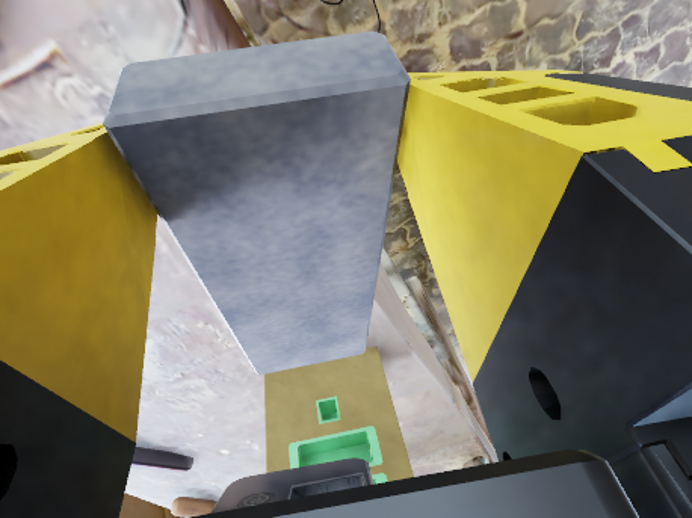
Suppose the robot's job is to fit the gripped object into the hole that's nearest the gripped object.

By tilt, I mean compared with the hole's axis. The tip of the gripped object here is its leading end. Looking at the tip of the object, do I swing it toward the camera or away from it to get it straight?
Toward
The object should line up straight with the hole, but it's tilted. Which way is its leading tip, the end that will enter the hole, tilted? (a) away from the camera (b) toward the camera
a
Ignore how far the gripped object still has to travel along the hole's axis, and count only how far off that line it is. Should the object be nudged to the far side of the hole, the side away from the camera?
Yes
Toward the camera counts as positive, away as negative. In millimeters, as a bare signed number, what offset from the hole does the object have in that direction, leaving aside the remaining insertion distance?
7.4
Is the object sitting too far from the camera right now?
No
